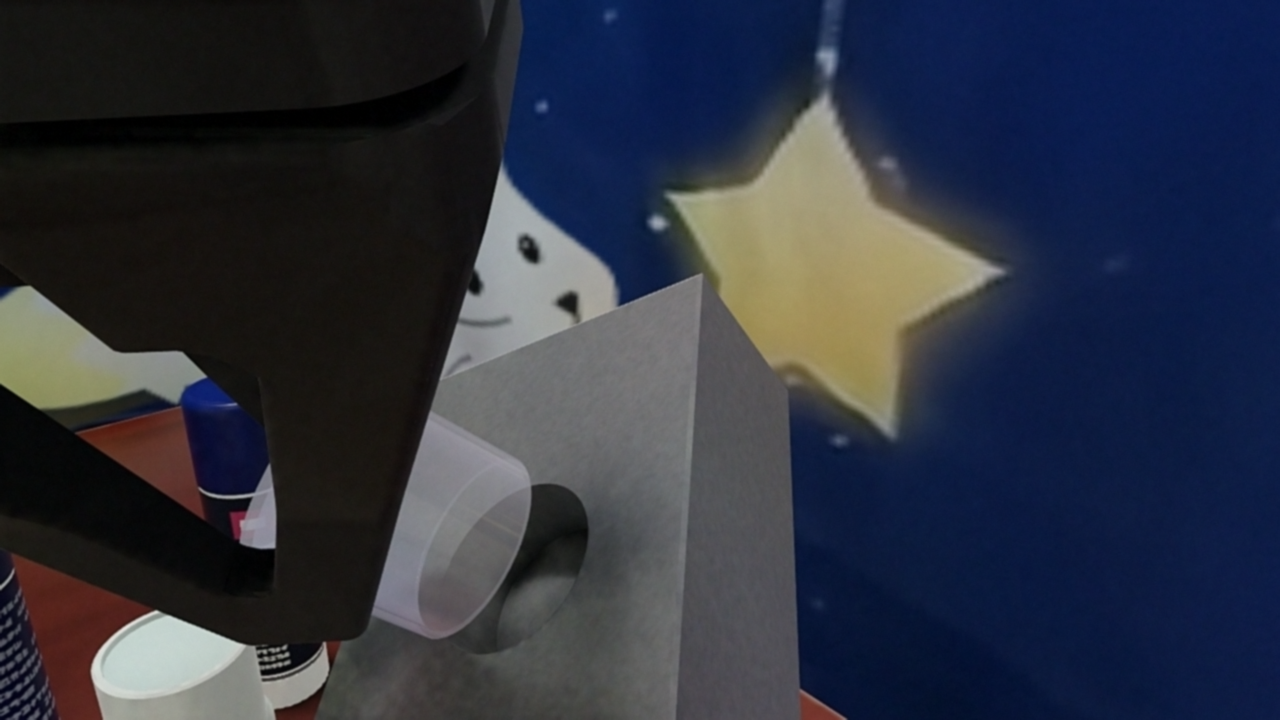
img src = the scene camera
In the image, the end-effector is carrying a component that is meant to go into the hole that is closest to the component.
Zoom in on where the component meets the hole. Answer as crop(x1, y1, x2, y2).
crop(270, 330, 660, 720)
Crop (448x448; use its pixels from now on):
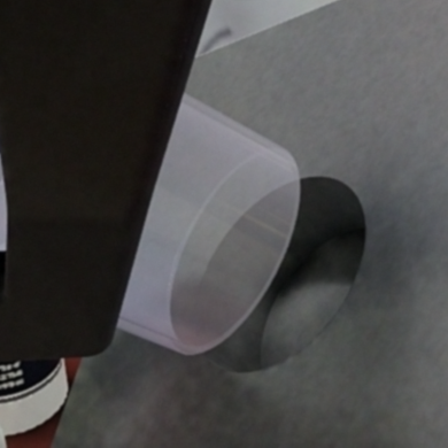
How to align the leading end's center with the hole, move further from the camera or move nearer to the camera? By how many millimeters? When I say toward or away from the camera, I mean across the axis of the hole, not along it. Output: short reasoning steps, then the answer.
Leading end at (230, 245), hole at (277, 268)
Gap along the axis ≈ 8.4 mm
Pushed straight in, it lands at (276, 280)
Its miss has a component of 6.1 px nearer to the camera
Scale that way ≈ 5.23 px/mm
Offset = 6.1 / 5.23 = 1.2 mm
Final answer: Further, 1.2 mm
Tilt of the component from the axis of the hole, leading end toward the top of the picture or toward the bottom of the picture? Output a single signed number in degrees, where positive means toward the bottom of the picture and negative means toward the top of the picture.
-10
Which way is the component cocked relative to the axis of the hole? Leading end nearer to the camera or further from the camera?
Nearer
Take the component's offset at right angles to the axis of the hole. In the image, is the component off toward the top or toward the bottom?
Bottom
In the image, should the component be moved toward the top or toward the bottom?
Top
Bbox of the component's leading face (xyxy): [165, 146, 301, 355]
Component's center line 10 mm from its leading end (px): (156, 210)
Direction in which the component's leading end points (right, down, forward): [0.71, 0.50, 0.50]
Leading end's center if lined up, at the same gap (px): (232, 233)
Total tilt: 13°
